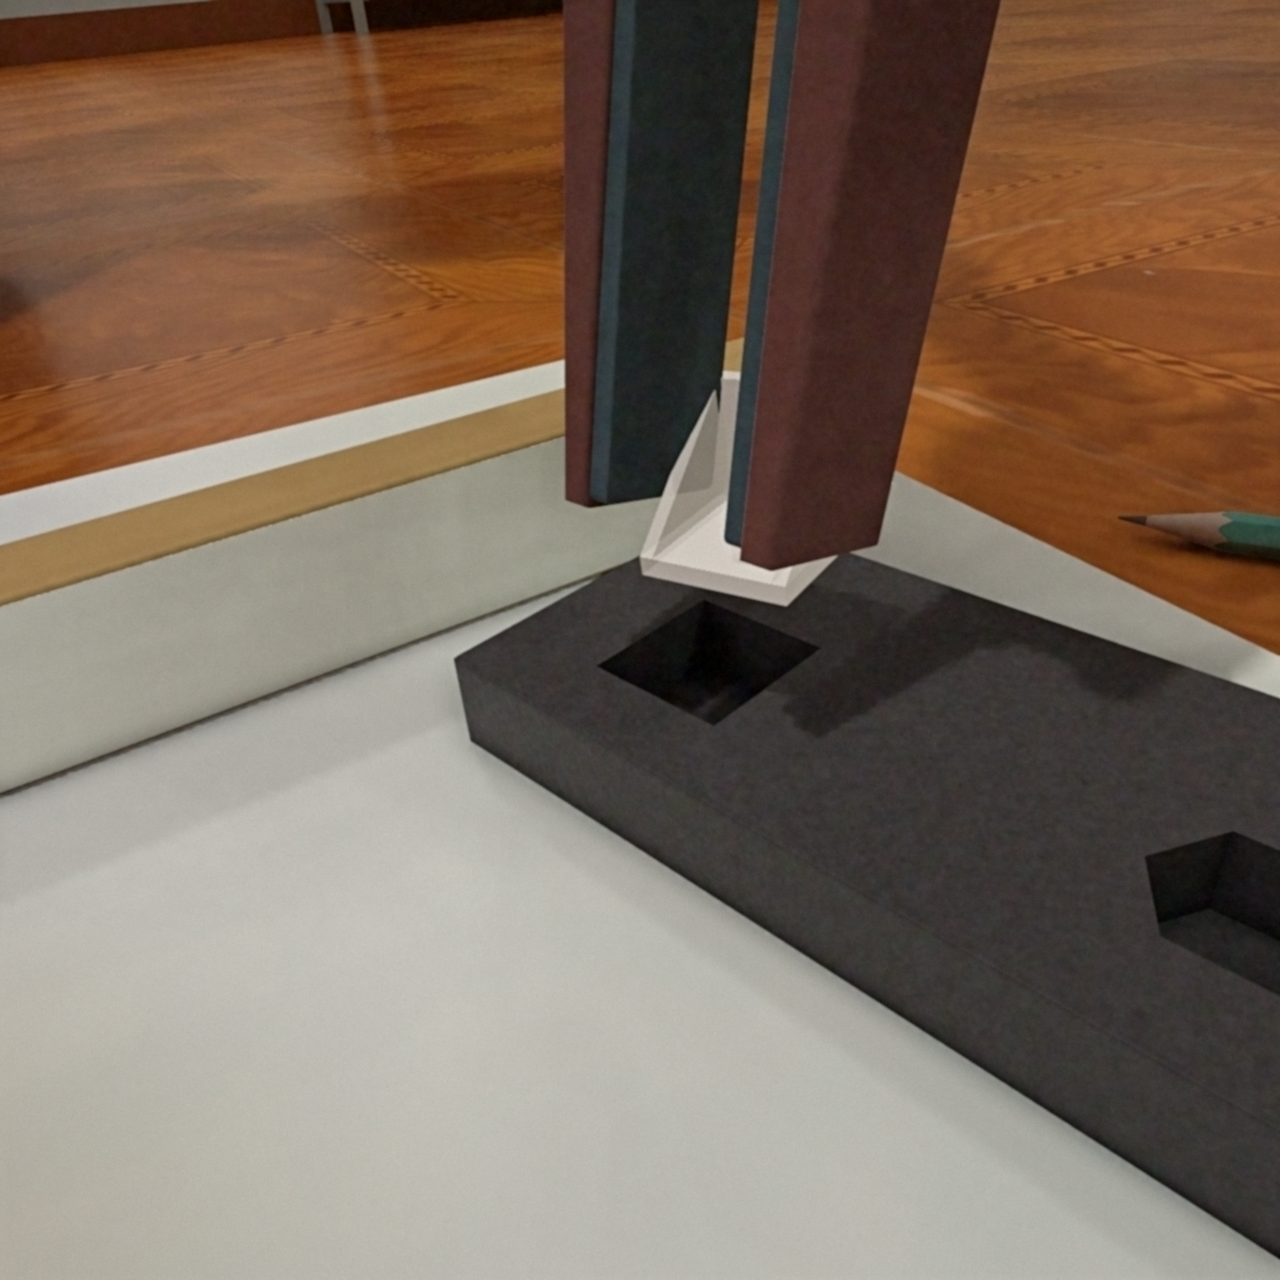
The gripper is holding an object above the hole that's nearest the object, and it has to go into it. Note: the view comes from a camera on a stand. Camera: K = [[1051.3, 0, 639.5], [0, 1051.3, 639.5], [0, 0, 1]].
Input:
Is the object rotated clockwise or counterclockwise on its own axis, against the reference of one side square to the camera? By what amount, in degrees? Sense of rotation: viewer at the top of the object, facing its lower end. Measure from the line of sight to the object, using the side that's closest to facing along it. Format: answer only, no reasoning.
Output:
33° clockwise
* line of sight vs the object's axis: 62°
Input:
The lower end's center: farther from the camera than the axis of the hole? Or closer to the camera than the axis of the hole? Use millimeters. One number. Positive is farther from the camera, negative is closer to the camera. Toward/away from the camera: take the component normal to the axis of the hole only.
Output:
0.0
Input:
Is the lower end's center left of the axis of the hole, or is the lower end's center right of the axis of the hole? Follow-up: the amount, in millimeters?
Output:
6.8 mm right
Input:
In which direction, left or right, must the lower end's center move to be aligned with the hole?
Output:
left
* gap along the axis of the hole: 16.6 mm
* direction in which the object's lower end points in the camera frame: [0.14, 0.84, 0.52]
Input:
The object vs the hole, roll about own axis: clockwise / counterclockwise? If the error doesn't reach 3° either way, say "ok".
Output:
counterclockwise
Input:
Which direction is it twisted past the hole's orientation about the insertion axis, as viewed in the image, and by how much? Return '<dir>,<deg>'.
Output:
counterclockwise,9
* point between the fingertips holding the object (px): (718, 498)
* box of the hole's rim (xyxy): [596, 599, 821, 726]
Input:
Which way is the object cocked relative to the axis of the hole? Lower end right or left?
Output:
right
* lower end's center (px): (756, 550)
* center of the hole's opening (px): (708, 657)
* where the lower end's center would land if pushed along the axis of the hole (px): (757, 655)
